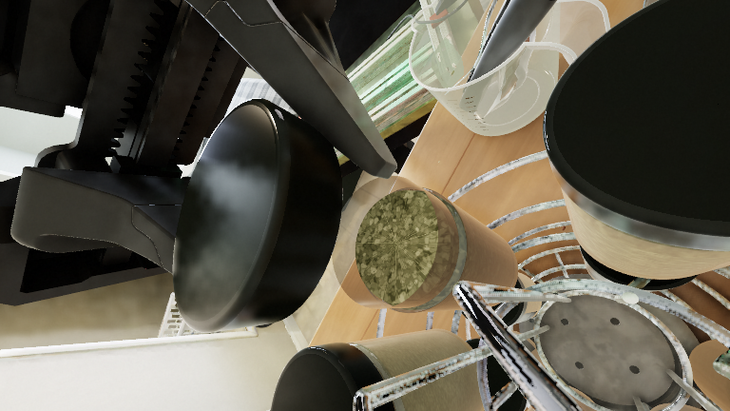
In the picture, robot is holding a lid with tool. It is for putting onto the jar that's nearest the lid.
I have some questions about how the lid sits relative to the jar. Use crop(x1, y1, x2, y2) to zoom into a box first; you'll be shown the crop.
crop(160, 50, 490, 380)
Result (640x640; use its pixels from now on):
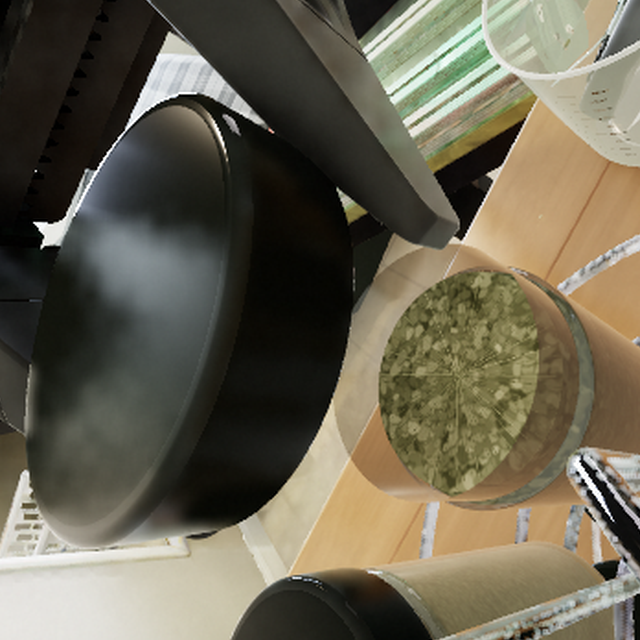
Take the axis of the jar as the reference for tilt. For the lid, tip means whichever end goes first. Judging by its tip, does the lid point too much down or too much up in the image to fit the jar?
up
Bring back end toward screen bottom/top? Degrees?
Toward screen top, 3°
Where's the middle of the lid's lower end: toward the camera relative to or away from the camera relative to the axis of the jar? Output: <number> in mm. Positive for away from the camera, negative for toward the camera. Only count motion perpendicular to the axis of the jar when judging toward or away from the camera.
5.2
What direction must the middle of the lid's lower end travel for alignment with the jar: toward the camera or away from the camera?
toward
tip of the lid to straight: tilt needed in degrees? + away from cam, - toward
-4°
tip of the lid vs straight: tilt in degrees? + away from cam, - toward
+4°
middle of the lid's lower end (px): [218, 323]
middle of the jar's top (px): [457, 374]
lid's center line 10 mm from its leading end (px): [130, 305]
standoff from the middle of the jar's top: 41.8 mm
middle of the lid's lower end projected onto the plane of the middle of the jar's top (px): [431, 380]
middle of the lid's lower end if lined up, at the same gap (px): [245, 310]
